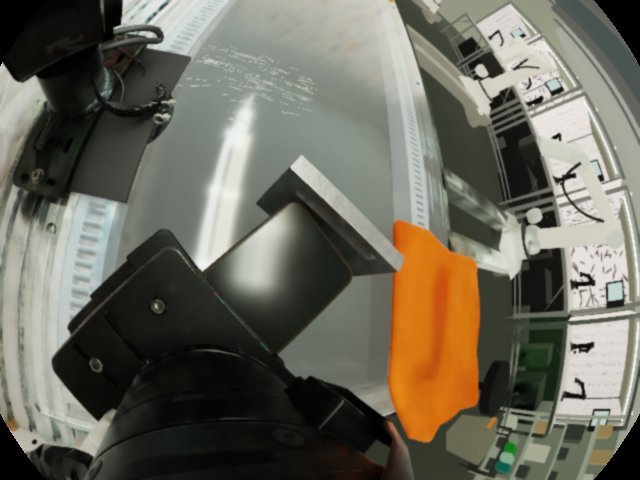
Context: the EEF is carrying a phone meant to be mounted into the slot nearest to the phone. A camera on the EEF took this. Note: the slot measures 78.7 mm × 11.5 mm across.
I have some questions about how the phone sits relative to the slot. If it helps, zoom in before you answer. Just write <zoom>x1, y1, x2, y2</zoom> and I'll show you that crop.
<zoom>190, 100, 410, 320</zoom>
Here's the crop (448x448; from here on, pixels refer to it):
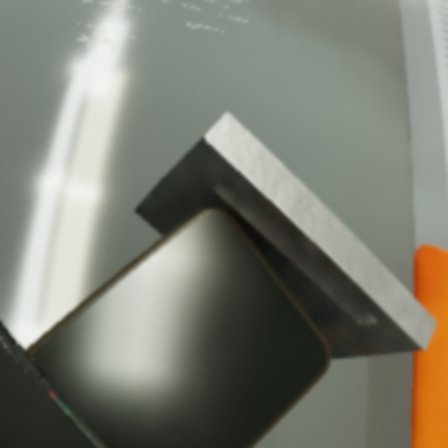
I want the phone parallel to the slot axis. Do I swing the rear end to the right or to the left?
right
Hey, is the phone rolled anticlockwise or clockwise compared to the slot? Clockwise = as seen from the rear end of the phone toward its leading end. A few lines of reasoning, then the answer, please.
Across its leading end, its midline runs from [222, 208] to [328, 348]
Matched to the slot, that would run from [223, 208] to [327, 348]
So it's rolled about 2° anticlockwise
Answer: anticlockwise
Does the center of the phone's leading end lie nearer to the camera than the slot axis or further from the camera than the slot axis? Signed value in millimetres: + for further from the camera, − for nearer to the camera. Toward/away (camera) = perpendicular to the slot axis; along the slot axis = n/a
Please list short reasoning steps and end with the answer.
Leading end at [277, 281], slot at [299, 257]
Gap along the axis ≈ 6.9 mm
Pushed straight in, it lands at [286, 267]
Its miss has a component of 15.4 px further from the camera
Scale that way ≈ 1.36 px/mm
Offset = 15.4 / 1.36 = 11.3 mm
Answer: +11.3
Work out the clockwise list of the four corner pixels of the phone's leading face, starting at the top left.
[218, 211], [226, 205], [335, 349], [323, 348]
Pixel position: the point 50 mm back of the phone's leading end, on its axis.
[176, 371]
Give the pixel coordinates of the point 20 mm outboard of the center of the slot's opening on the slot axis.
[272, 300]
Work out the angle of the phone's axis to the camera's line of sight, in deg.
67°
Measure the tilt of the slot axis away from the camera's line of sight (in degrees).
59°
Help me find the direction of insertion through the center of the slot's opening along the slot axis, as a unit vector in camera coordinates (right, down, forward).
[0.49, -0.75, 0.44]
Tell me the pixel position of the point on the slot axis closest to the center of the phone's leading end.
[290, 272]
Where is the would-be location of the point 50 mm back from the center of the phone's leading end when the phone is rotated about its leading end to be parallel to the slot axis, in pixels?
[205, 393]
